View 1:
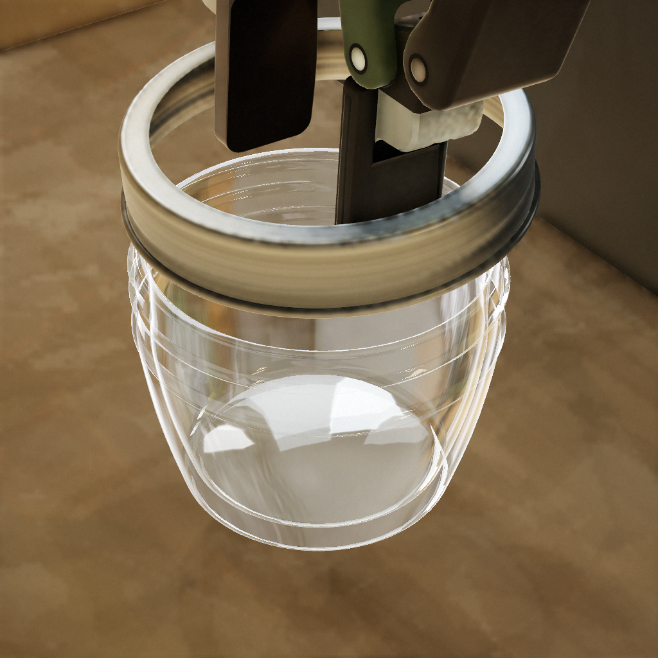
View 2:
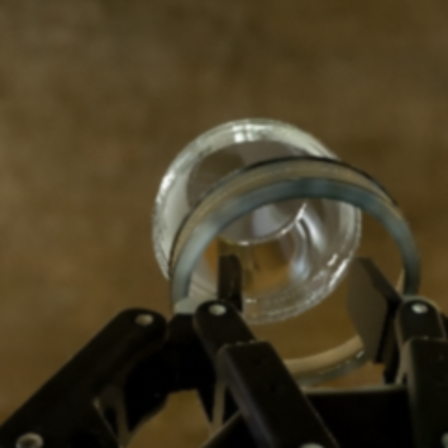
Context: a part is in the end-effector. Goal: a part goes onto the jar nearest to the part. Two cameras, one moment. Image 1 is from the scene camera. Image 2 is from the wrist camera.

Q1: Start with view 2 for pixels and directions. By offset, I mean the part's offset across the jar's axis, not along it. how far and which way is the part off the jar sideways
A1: 8.2 mm right

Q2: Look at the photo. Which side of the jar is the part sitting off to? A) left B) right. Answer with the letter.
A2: B

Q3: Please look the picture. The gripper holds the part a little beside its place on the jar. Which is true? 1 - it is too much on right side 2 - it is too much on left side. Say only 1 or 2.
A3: 1

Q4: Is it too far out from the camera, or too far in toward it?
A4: Too far out from the camera, 7.2 mm.

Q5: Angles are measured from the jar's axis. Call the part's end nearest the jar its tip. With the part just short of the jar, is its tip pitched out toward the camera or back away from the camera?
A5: Out toward the camera

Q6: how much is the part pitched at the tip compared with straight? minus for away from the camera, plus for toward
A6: +4°

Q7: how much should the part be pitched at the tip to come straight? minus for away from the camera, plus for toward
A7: -4°
